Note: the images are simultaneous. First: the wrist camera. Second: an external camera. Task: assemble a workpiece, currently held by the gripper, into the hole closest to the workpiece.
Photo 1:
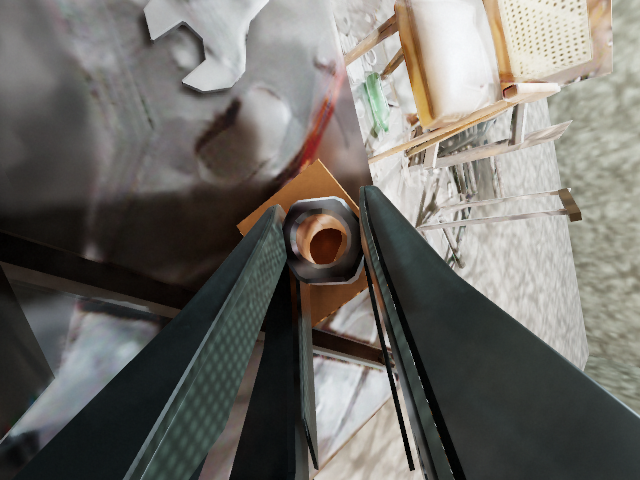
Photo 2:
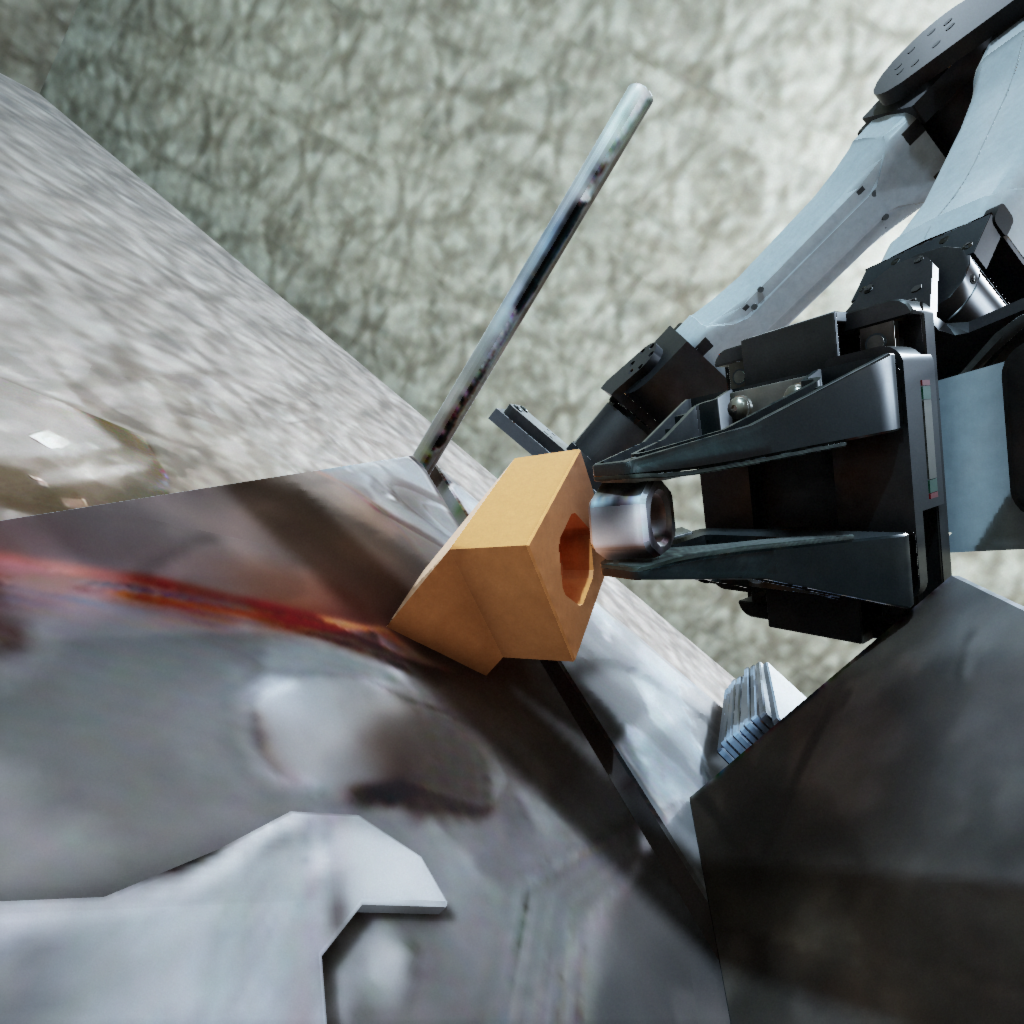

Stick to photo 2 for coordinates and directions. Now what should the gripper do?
Swing the workpiece's rear end 7 deg further from the camera, pivoting on its leading end. Move the workpiece 10 mm toward the bottom of the picture and 4 mm nearer to the camera. Then push it straight in.
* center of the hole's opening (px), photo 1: (305, 239)
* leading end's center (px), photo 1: (331, 249)
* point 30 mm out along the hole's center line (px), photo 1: (268, 226)
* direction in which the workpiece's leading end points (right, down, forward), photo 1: [0.21, 0.22, 0.95]
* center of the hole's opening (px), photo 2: (577, 559)
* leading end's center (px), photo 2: (605, 520)
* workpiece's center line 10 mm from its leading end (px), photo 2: (640, 518)
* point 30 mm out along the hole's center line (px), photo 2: (692, 554)
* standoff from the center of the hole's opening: 7 mm
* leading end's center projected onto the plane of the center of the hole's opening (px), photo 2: (580, 522)
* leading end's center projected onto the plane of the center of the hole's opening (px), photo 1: (334, 250)

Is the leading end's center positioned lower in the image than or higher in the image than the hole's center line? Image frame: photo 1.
lower

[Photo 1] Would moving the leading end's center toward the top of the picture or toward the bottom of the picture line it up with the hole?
up

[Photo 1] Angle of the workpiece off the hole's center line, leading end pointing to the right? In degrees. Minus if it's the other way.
+1
